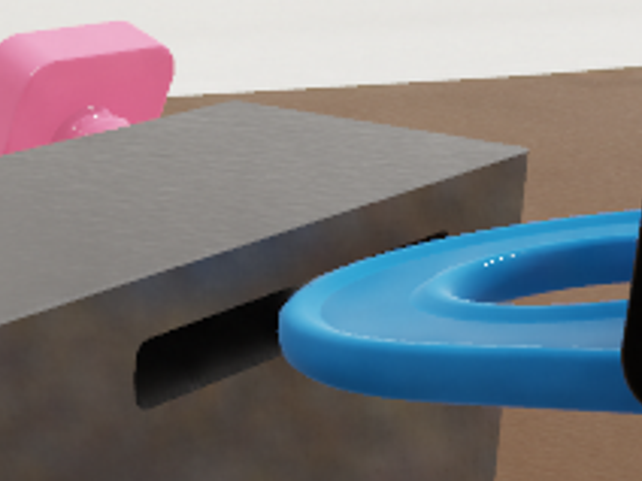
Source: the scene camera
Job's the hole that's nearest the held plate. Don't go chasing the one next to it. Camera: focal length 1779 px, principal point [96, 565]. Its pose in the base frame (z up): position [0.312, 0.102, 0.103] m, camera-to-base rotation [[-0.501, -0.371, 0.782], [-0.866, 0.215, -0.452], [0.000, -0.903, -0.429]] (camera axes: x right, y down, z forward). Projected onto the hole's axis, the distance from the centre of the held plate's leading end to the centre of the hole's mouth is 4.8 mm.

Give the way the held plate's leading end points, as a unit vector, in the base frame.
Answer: [0.93, 0.32, -0.19]

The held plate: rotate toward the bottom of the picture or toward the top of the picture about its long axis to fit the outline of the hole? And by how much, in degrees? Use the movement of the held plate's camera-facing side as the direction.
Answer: up, 0.7 deg

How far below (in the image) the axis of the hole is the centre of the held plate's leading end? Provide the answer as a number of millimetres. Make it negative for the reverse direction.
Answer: -2.4

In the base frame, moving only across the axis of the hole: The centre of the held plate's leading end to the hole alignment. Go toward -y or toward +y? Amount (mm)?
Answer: -y, 3.0 mm

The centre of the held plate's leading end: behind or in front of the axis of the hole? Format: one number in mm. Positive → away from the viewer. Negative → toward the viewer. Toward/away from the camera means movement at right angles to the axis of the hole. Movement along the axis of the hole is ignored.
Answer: -4.2

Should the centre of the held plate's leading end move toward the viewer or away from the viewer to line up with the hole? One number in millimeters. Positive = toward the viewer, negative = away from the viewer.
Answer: -4.2

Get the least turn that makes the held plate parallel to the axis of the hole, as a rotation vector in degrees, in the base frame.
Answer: [3, -10, -1]

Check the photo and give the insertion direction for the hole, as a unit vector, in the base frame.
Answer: [0.95, 0.31, 0.00]

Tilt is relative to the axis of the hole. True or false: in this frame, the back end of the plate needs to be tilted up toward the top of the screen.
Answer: False

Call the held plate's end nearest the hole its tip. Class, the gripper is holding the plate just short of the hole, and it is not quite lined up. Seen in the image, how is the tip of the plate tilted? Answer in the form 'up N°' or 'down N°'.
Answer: down 10.5°

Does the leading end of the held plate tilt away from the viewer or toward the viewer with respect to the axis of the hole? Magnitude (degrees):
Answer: away, 2.9 deg

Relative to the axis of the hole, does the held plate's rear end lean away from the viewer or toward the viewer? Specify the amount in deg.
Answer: toward, 2.9 deg
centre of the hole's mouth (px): [307, 312]
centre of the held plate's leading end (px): [332, 291]
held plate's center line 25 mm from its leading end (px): [592, 292]
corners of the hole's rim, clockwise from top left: [134, 343], [452, 227], [447, 288], [133, 415]
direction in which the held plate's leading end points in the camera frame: [-0.74, -0.11, 0.66]
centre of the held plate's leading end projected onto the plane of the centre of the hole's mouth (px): [289, 281]
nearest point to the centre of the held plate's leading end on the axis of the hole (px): [350, 323]
